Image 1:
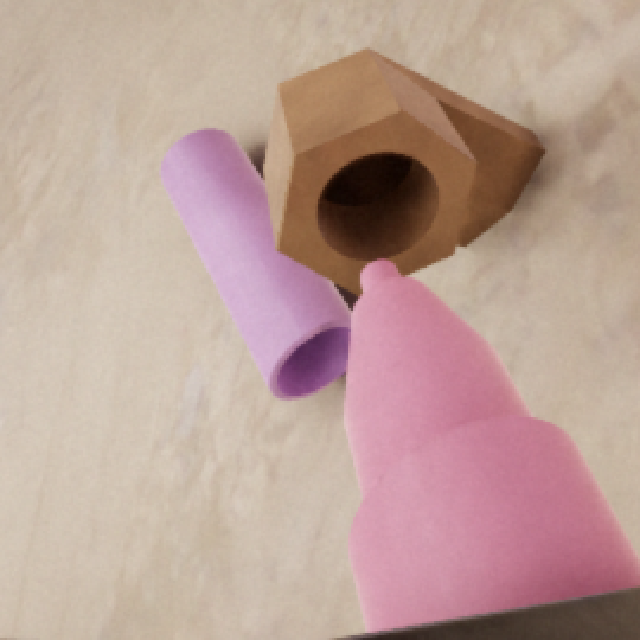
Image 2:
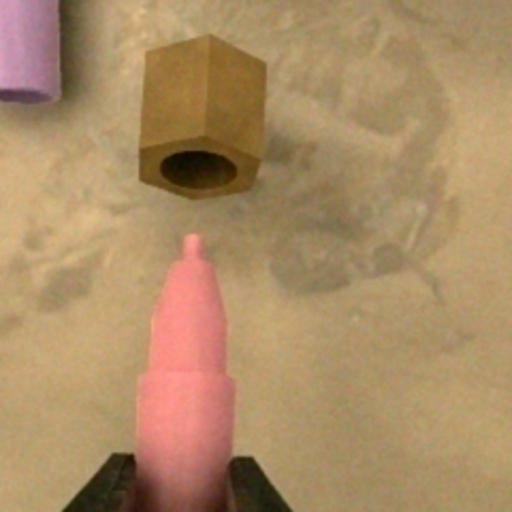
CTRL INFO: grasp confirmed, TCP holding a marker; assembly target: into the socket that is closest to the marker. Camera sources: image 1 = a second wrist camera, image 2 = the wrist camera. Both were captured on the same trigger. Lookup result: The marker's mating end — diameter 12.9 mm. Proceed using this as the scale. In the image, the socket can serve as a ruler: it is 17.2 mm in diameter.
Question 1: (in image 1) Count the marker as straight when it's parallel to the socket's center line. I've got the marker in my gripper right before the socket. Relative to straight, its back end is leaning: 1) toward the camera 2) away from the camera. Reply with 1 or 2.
2

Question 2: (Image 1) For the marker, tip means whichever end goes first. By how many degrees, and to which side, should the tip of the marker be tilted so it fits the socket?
2° to the right

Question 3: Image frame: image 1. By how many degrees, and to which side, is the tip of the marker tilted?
2° to the left

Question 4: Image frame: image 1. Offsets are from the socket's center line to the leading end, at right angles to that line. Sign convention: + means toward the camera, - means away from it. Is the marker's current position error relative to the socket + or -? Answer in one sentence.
The error is +.

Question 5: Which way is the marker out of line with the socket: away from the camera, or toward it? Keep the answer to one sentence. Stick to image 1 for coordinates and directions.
It is out of line toward the camera.

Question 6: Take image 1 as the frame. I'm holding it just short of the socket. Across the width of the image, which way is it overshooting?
To the left.
